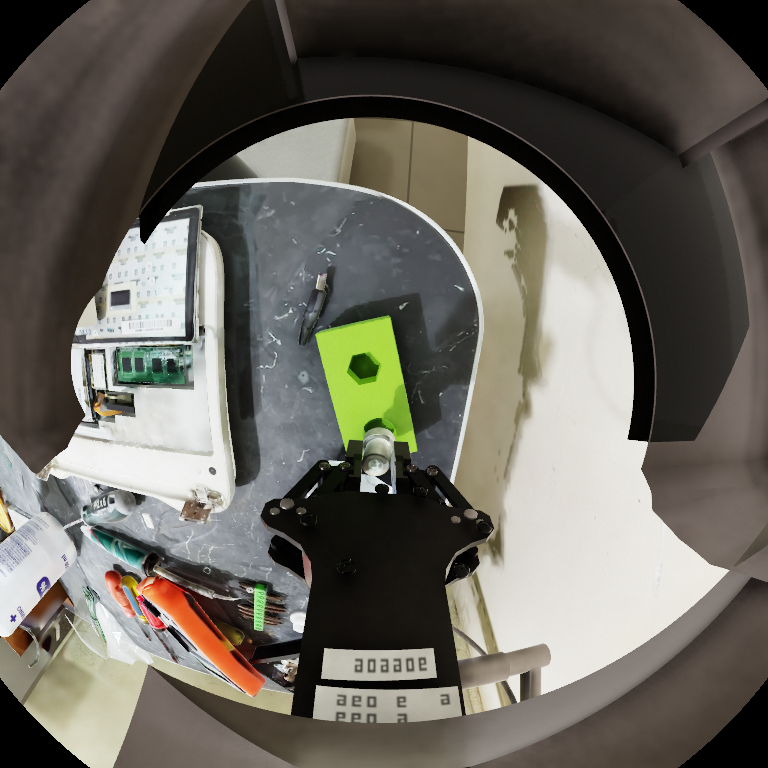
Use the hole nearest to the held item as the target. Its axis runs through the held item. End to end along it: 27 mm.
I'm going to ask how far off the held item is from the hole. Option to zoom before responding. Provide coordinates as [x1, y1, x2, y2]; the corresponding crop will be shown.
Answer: [320, 390, 420, 490]
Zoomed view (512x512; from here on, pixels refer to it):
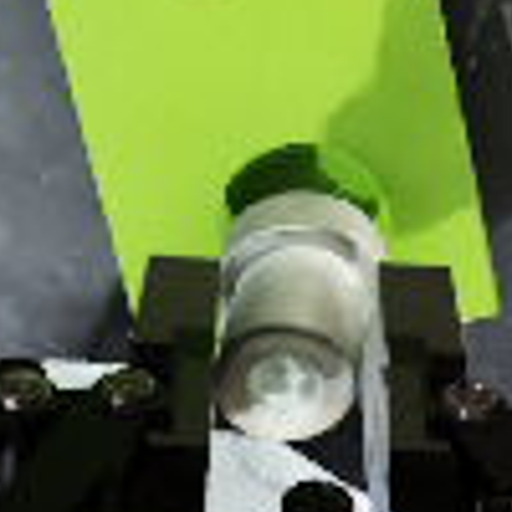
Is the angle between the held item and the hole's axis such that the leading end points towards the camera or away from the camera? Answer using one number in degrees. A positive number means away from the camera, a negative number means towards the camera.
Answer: -10
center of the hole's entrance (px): (304, 226)
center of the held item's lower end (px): (303, 261)
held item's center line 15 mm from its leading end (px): (303, 335)
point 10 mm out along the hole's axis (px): (305, 258)
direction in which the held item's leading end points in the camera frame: [-0.01, -0.41, 0.91]
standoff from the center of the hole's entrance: 15 mm
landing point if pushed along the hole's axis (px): (302, 215)
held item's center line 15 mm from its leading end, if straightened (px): (304, 315)
